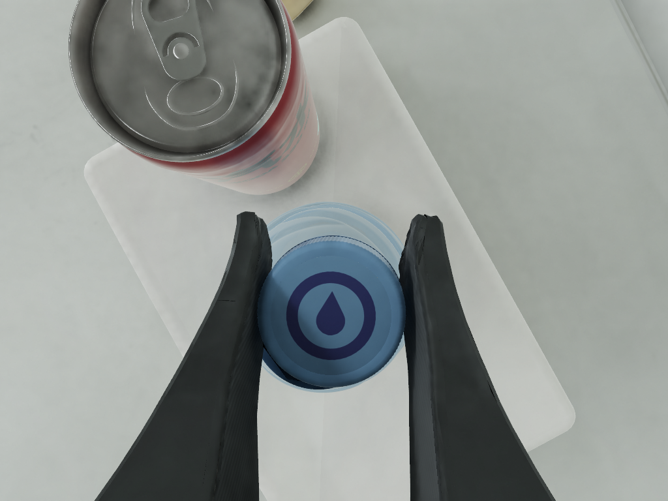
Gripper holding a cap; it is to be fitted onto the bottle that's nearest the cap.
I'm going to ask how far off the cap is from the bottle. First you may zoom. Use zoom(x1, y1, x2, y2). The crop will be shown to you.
zoom(220, 150, 520, 450)
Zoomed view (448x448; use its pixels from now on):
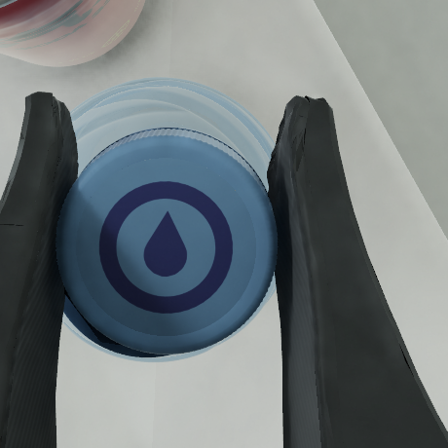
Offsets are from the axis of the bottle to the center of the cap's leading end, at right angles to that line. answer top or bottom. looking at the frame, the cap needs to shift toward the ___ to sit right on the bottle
bottom
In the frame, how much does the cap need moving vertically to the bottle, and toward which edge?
7 mm, toward the bottom edge
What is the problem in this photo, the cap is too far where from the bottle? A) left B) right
B
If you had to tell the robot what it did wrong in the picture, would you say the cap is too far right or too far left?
I'd say it's too far right.
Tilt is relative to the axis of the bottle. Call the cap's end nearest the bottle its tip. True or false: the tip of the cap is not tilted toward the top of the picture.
False
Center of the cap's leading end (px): (169, 230)
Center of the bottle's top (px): (142, 271)
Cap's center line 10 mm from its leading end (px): (166, 243)
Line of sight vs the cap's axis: 10°
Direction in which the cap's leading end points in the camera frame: [0.04, -0.09, 1.00]
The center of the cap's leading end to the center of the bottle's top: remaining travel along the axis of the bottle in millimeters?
Can't tell exactly when looking along the axis: about 0 to 13 mm. A look from the side would help.
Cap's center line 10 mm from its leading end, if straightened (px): (168, 239)
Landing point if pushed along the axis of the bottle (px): (169, 228)
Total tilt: 3°
